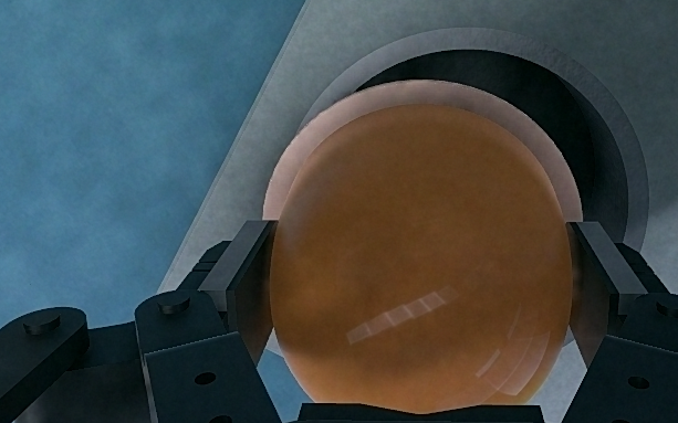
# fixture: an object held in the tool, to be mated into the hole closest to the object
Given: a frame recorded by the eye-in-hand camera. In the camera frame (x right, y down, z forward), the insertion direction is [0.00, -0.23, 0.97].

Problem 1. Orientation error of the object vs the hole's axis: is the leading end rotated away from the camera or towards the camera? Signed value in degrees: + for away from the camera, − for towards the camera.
-4
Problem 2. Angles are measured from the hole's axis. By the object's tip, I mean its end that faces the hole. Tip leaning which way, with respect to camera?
Toward the camera.
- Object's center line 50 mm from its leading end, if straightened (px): (424, 340)
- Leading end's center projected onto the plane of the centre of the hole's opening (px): (421, 227)
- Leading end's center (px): (421, 233)
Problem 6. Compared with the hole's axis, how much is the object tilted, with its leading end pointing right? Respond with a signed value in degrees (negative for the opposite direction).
2
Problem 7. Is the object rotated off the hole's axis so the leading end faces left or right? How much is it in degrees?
Right, 2 degrees
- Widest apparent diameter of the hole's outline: 328 px
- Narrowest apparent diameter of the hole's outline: 307 px
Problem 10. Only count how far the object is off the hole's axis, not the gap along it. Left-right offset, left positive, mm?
11.5 mm
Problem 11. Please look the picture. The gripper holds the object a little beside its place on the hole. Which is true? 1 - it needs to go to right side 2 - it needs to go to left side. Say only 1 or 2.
1
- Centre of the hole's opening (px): (464, 213)
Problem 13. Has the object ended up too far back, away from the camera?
Yes
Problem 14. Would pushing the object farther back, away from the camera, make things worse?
Yes
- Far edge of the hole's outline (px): (479, 357)
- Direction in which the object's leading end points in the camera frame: [0.03, -0.31, 0.95]
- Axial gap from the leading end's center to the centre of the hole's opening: 4.7 mm
